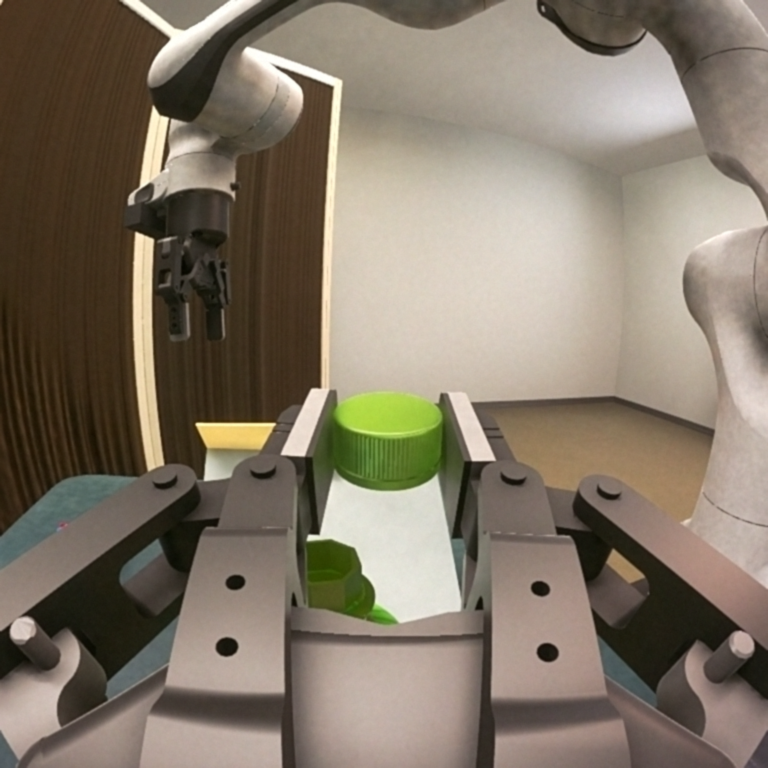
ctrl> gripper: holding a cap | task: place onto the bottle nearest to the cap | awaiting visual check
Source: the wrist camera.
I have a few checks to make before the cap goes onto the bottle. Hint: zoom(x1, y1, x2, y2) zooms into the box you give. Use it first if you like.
zoom(260, 320, 600, 660)
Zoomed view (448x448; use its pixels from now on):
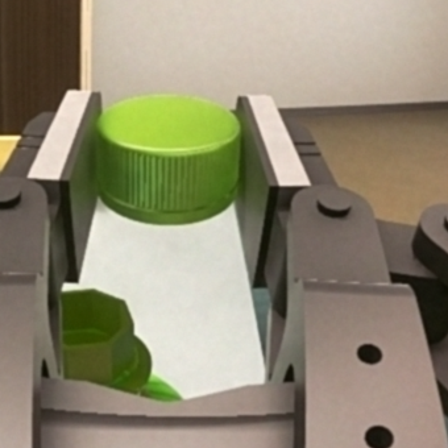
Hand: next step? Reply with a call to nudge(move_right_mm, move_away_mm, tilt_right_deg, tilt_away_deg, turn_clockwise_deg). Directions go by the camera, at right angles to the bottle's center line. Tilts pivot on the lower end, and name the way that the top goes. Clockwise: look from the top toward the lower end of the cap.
nudge(-19.1, -4.4, 1, 8, 0)
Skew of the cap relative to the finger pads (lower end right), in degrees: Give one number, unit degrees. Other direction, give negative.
0
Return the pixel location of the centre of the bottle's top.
(81, 316)
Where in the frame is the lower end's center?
(167, 186)
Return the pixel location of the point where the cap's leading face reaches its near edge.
(173, 226)
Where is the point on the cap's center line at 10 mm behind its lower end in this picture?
(168, 144)
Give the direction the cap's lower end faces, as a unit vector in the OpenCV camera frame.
[-0.02, 0.94, 0.33]
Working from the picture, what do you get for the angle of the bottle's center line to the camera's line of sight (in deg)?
53
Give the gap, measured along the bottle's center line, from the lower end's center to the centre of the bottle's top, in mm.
32
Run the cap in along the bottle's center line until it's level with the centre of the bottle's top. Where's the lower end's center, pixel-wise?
(162, 306)
